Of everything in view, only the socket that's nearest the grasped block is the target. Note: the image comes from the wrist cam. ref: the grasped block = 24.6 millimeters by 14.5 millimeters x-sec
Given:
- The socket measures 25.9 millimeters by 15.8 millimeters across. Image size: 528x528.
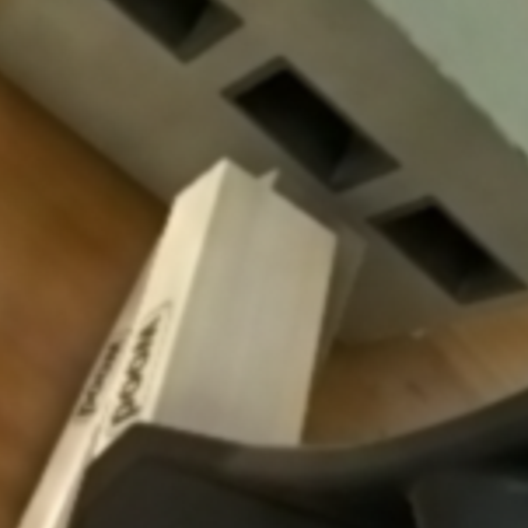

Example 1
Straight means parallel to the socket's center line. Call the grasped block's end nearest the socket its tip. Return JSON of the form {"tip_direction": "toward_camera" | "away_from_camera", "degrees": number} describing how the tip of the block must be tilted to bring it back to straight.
{"tip_direction": "toward_camera", "degrees": 9}
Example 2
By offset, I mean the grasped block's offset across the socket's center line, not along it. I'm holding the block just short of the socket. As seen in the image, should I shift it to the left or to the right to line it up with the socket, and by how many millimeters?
To the right, 1.9 mm
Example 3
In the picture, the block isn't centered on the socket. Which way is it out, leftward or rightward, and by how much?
Leftward, 1.9 mm
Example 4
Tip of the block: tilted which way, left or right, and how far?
8° to the left
